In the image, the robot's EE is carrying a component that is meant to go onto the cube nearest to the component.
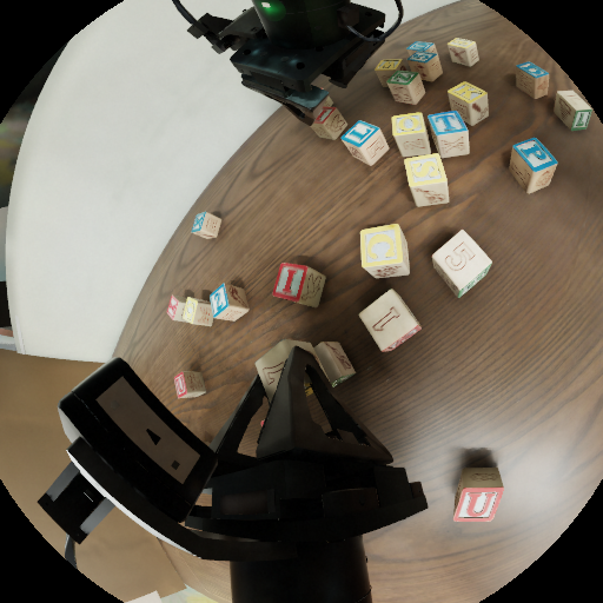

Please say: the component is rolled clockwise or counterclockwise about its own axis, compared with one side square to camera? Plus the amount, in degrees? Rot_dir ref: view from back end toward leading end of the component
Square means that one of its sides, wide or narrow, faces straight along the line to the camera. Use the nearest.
28.7° counterclockwise
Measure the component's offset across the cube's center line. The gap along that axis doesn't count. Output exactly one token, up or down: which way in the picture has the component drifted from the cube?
down
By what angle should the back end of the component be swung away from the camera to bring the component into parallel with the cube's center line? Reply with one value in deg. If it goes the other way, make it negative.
-2.6
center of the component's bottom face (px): [305, 372]
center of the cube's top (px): [316, 368]
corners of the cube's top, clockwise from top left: [293, 360], [321, 341], [341, 377], [310, 395]
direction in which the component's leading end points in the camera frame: [0.60, 0.22, 0.77]
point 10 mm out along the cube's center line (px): [309, 369]
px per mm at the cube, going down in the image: 1.4
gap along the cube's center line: 12 mm
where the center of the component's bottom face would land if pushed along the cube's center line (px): [314, 371]
